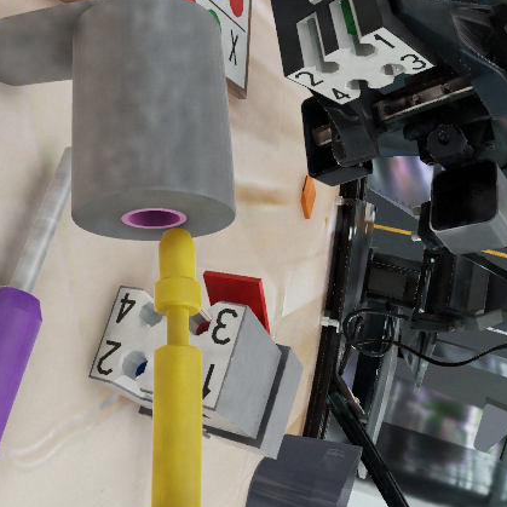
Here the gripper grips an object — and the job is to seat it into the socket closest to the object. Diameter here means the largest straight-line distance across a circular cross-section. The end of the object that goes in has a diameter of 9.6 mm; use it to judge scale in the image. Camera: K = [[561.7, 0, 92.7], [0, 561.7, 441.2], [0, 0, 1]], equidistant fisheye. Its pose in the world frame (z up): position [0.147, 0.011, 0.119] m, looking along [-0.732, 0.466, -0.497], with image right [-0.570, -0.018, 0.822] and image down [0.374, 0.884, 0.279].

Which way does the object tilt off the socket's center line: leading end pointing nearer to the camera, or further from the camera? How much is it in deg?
9° further
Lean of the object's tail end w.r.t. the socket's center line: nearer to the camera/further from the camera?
nearer
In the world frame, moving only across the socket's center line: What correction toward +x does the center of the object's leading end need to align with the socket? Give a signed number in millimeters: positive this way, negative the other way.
4.8
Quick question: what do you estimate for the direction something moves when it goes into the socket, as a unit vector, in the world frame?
[-0.32, -0.92, -0.24]
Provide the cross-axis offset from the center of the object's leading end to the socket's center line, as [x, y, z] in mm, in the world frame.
[4.8, -1.0, -2.7]
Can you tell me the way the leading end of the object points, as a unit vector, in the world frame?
[-0.45, -0.84, -0.30]
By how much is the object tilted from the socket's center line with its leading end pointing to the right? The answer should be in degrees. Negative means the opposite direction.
1
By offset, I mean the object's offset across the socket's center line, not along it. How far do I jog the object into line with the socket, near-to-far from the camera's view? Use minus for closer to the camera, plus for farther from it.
-3.3 mm
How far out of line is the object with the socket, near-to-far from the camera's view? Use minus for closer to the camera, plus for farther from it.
+3.3 mm
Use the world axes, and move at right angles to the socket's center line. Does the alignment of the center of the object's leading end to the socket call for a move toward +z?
no
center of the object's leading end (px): (176, 232)
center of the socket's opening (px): (154, 218)
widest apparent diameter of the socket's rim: 53 px
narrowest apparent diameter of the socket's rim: 16 px
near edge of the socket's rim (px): (153, 210)
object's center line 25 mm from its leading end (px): (177, 347)
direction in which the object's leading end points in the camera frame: [0.03, -1.00, 0.08]
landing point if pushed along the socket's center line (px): (176, 223)
